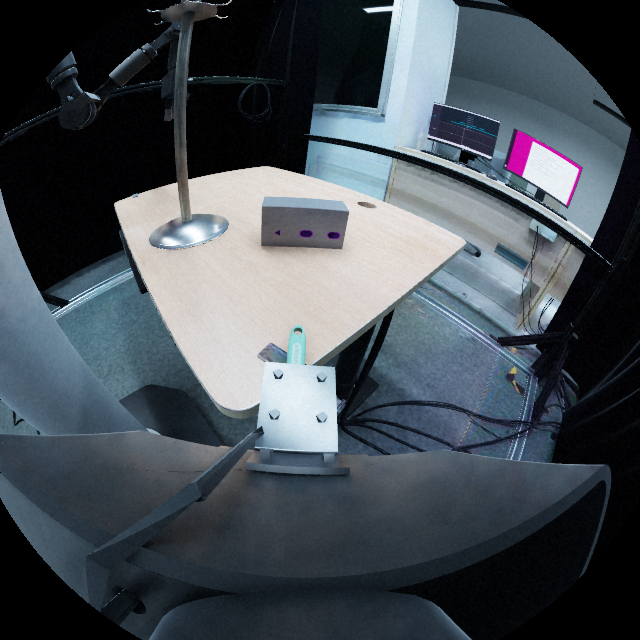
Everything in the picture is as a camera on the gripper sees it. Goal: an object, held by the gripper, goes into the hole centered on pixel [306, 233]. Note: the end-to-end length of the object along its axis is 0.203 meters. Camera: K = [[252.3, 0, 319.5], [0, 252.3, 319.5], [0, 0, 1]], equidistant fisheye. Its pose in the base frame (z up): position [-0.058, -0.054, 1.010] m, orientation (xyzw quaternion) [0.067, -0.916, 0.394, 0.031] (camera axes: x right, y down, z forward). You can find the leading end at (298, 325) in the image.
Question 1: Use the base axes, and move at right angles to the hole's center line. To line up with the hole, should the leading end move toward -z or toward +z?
+z
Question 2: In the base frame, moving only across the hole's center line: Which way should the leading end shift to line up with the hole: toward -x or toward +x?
-x
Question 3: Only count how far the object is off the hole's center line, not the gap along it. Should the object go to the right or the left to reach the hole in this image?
The right
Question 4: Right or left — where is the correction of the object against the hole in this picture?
Right
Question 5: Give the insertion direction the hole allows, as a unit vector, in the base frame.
[0.21, -0.98, 0.00]
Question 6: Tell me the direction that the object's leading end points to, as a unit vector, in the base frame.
[0.11, -0.98, 0.15]
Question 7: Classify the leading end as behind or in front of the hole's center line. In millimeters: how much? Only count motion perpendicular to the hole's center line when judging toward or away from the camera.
Behind, 2.0 mm
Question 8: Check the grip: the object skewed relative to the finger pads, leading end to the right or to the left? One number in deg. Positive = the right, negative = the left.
0
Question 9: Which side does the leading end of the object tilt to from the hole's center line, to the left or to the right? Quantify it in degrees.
Right, 7°
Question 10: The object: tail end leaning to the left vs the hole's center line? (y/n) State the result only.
Yes
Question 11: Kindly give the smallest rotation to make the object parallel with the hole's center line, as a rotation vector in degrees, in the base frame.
[8, 2, 6]
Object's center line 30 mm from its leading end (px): (296, 355)
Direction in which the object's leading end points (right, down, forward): [0.01, -0.79, 0.61]
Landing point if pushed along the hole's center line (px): (292, 236)
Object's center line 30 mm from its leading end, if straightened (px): (300, 352)
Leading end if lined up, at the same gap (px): (320, 321)
